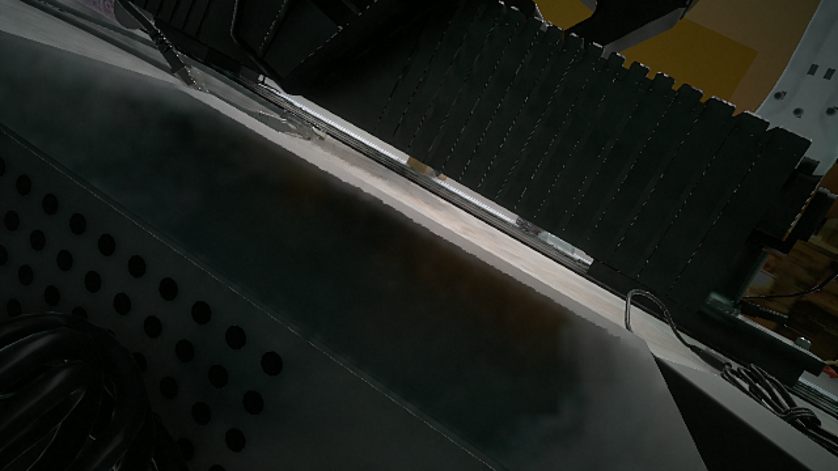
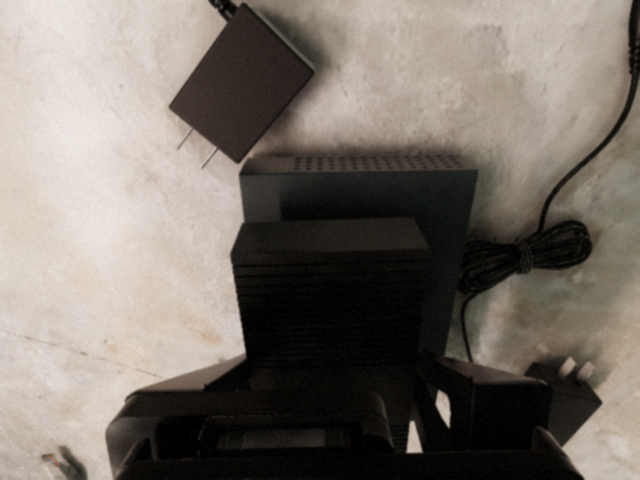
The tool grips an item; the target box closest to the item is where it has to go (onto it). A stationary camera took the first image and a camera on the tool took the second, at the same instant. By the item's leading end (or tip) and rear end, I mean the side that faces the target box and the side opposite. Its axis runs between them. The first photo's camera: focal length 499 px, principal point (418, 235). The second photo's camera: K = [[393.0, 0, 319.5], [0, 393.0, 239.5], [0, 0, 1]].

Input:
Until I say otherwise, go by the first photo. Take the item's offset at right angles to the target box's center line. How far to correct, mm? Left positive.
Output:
1.4 mm
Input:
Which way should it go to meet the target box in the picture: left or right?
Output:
Left
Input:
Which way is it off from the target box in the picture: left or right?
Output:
Right
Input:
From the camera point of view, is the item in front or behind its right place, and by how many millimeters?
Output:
Behind, 12.9 mm
